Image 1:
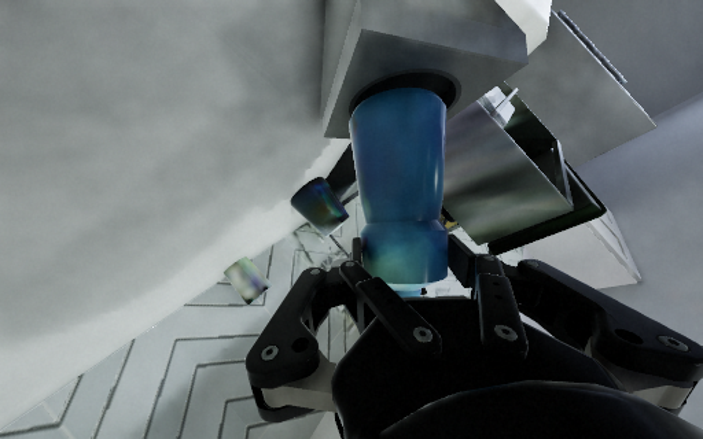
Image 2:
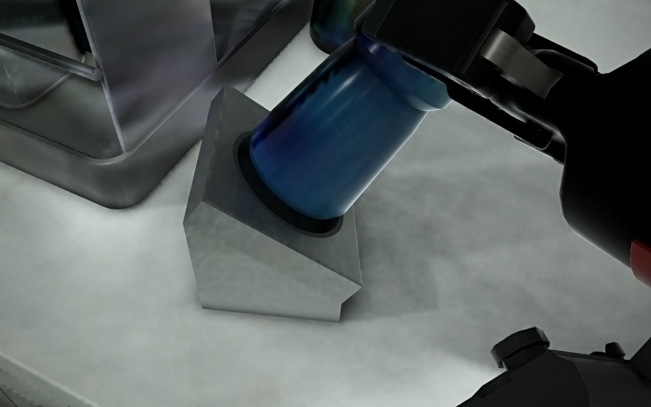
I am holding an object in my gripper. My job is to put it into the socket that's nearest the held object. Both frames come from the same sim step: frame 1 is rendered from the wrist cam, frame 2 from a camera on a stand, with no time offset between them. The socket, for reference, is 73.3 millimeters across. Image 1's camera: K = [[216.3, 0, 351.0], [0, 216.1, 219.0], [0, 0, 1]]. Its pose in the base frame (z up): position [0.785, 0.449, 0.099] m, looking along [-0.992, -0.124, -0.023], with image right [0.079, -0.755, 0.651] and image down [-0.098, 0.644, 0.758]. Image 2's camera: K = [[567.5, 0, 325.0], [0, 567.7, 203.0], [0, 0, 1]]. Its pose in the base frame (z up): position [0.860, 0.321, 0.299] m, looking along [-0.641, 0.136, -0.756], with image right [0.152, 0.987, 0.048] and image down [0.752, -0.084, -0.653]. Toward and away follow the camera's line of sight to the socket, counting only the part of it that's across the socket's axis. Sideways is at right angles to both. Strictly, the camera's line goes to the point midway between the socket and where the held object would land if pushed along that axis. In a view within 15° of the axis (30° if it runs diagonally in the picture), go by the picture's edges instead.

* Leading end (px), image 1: x=395, y=115
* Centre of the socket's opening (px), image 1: x=402, y=107
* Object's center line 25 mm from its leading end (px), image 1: x=397, y=146
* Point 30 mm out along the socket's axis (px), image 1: x=404, y=147
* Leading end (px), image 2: x=296, y=174
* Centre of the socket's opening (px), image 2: x=290, y=182
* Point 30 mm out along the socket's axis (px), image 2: x=323, y=148
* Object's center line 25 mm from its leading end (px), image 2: x=322, y=146
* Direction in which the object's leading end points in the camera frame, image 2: [-0.63, 0.61, 0.47]
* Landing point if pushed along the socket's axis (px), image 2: x=293, y=176
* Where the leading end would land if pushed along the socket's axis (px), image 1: x=395, y=112

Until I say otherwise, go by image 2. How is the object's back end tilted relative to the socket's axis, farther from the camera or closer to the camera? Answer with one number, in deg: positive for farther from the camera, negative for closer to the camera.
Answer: 1

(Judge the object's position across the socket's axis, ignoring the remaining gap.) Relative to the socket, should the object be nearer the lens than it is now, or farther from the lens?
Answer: Nearer
